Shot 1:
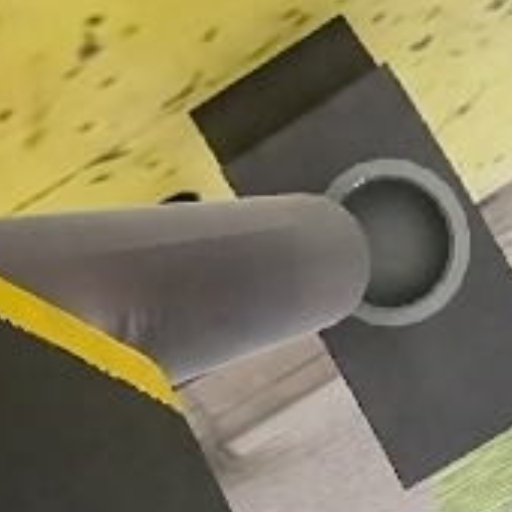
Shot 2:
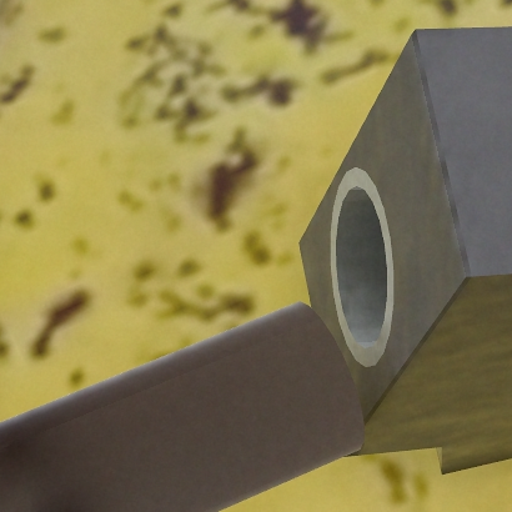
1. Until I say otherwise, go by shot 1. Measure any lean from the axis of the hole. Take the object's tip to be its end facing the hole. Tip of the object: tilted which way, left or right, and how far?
17° to the right
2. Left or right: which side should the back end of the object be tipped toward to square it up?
Right
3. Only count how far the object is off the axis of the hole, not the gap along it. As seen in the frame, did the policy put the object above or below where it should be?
Below
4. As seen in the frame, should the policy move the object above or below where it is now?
Above
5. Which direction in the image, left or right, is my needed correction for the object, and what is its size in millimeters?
Right, 19.2 mm
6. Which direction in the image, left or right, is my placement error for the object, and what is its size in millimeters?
Left, 19.2 mm
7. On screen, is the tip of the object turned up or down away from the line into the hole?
up
